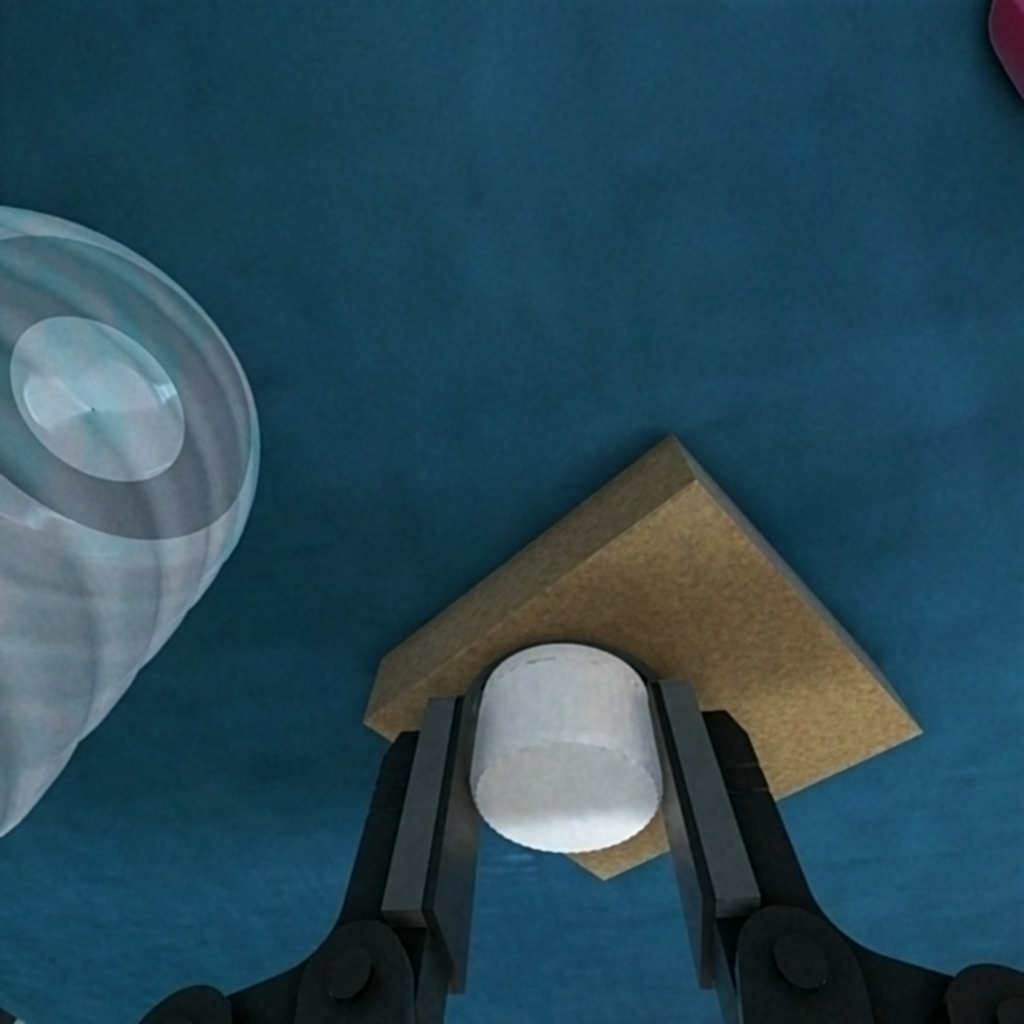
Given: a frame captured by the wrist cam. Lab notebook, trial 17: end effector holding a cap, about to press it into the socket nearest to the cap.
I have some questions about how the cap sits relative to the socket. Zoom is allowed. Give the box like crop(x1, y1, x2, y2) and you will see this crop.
crop(370, 460, 760, 850)
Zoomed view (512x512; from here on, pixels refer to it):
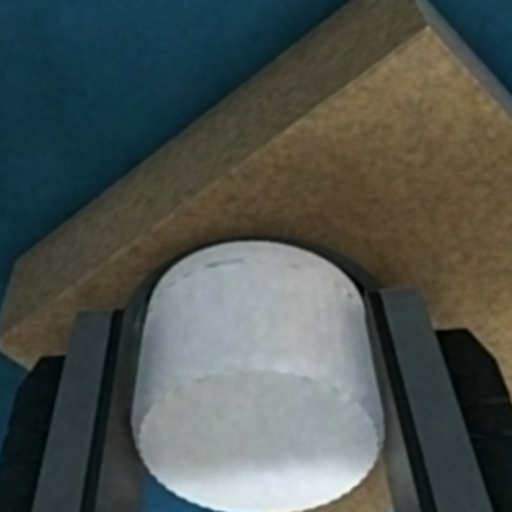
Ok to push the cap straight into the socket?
No. Shift the cap 5 mm to the far side. Then push it straight in.
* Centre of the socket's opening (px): (257, 340)
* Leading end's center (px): (253, 321)
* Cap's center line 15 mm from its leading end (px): (257, 411)
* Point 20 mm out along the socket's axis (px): (264, 463)
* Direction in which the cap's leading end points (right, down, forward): [0.04, -0.51, 0.86]
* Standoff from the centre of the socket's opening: 1 mm
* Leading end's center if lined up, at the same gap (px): (257, 344)
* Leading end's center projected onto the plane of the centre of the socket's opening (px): (253, 316)
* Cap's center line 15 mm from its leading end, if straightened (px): (259, 410)
